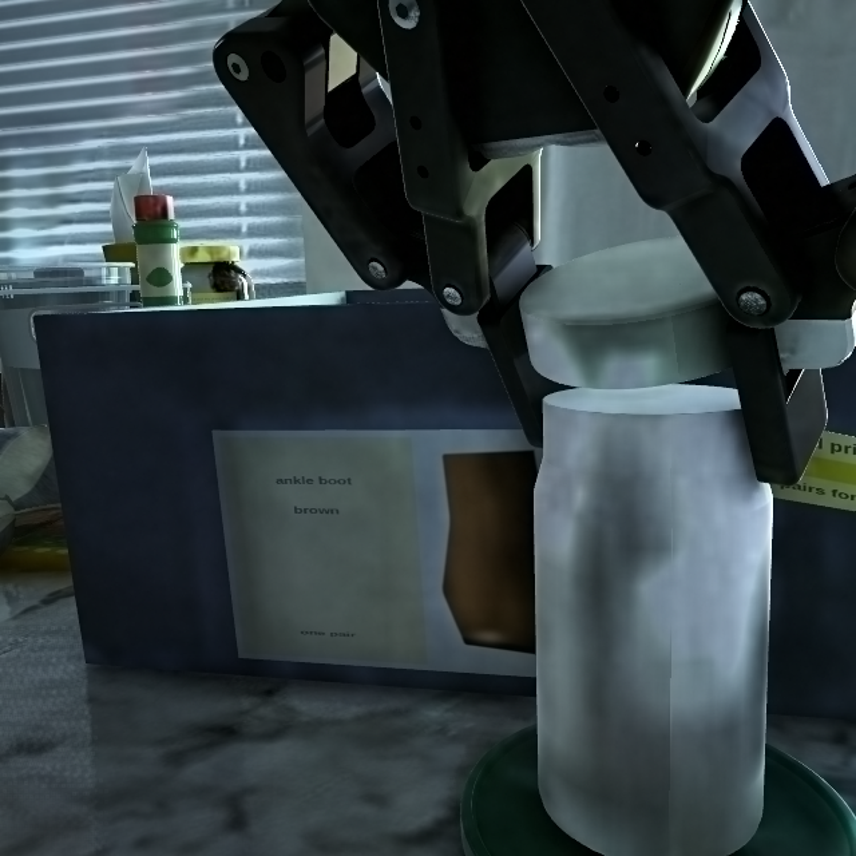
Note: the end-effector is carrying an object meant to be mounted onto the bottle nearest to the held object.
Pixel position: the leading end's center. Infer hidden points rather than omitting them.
[652, 336]

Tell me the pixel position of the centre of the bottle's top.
[649, 397]

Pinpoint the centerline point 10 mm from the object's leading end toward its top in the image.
[645, 289]

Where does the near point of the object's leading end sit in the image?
[657, 386]

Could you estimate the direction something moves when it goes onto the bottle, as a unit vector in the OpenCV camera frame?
[0.04, 0.98, 0.17]

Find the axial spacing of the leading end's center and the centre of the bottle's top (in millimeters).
12 mm

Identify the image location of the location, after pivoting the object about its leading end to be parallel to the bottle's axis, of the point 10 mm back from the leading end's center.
[652, 285]

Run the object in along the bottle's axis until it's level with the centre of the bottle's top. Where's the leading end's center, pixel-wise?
[651, 397]

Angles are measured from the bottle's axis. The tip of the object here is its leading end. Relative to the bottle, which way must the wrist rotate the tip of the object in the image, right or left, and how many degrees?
Left, 8 degrees

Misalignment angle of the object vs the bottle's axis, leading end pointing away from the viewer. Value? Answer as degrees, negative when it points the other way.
+17

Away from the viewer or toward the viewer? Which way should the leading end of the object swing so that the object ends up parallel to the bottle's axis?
toward
